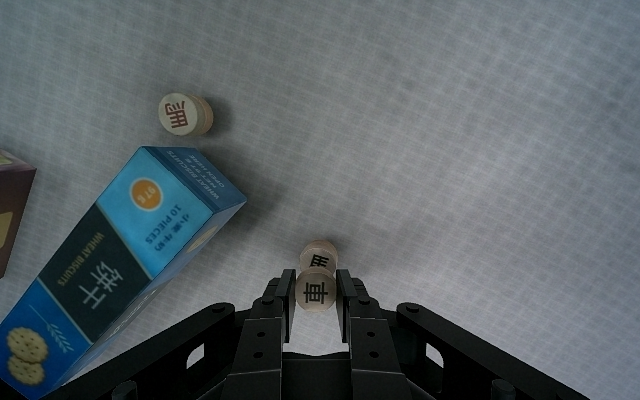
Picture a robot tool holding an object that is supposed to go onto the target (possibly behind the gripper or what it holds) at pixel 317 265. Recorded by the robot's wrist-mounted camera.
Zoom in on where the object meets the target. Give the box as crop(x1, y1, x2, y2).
crop(270, 220, 370, 320)
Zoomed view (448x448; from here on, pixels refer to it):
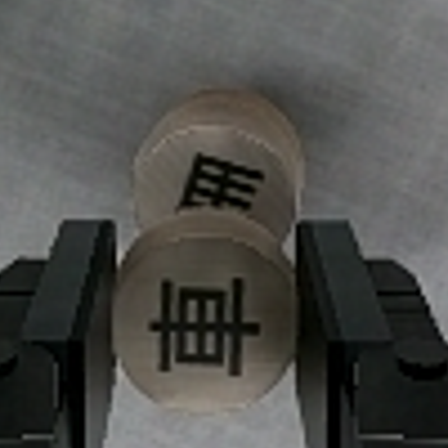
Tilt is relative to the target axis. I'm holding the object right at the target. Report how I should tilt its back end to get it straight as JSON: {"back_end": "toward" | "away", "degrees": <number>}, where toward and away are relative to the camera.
{"back_end": "away", "degrees": 9.1}
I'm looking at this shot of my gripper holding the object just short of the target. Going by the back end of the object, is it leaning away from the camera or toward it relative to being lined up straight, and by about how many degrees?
Toward the camera, 9.1°
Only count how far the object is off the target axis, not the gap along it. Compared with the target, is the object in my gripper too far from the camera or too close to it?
It's too far from the camera.
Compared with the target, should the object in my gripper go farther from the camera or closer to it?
It should go closer to the camera.
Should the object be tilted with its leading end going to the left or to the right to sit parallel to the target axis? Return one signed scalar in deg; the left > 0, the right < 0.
-2.7
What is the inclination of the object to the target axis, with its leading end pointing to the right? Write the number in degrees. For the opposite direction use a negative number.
-2.7
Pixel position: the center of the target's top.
(213, 204)
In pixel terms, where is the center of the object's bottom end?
(205, 292)
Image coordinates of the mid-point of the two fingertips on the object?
(205, 315)
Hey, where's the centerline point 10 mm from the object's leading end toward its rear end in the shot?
(205, 325)
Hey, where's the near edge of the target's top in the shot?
(223, 126)
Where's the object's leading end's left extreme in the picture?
(115, 281)
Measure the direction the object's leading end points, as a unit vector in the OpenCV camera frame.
[-0.01, -0.09, 1.00]
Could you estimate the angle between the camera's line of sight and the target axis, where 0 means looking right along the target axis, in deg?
28.0°
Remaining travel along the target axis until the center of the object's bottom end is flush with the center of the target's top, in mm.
14.3 mm
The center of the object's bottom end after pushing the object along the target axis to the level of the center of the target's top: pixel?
(212, 239)
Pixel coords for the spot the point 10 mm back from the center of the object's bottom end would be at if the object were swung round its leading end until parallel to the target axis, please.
(199, 336)
